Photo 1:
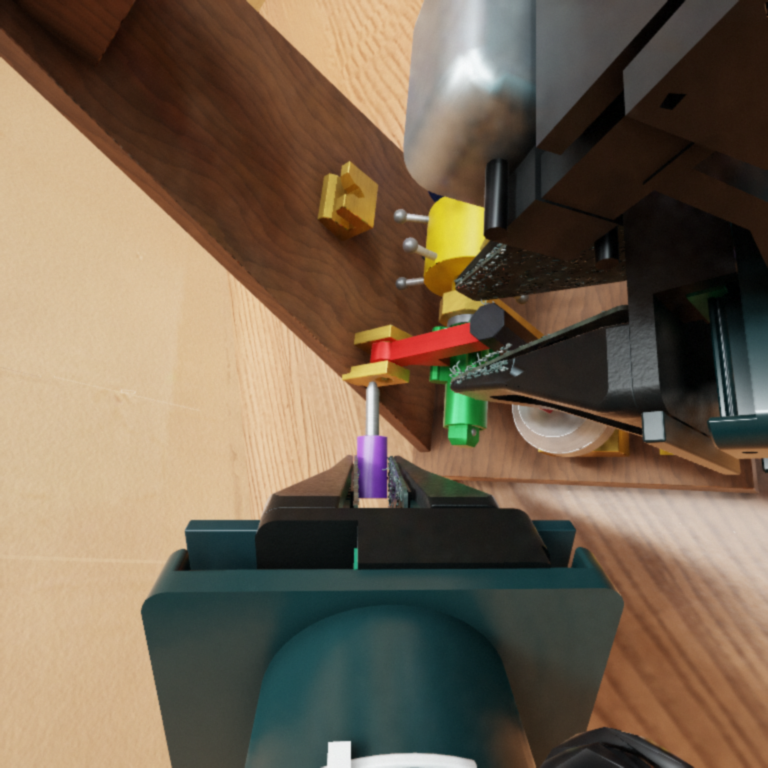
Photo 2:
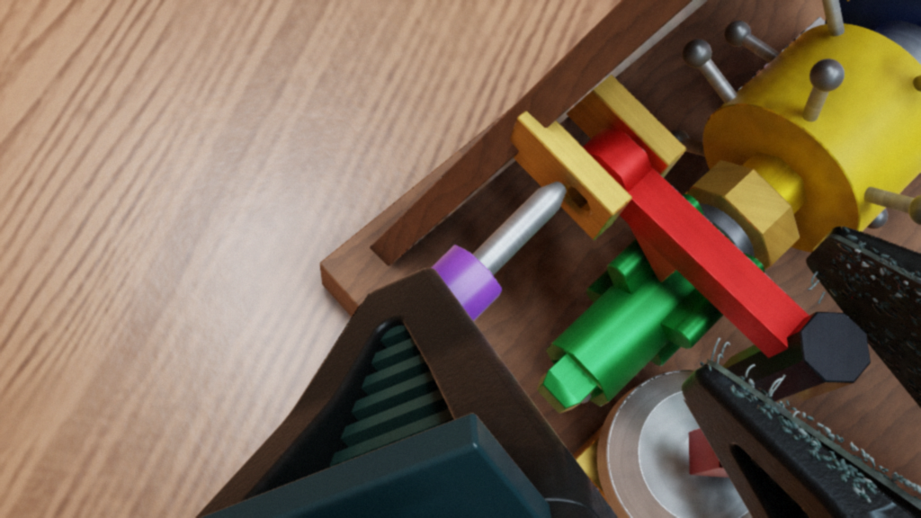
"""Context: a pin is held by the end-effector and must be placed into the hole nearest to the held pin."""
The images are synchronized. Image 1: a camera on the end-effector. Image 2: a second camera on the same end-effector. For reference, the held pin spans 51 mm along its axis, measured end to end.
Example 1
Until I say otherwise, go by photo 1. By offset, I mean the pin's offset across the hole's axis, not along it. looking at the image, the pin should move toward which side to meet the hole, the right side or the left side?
the right side
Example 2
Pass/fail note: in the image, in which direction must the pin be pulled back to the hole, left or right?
Right
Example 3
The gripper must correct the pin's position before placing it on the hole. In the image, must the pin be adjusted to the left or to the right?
To the right
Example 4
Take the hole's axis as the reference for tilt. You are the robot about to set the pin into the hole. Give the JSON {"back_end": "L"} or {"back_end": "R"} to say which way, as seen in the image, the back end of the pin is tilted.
{"back_end": "R"}
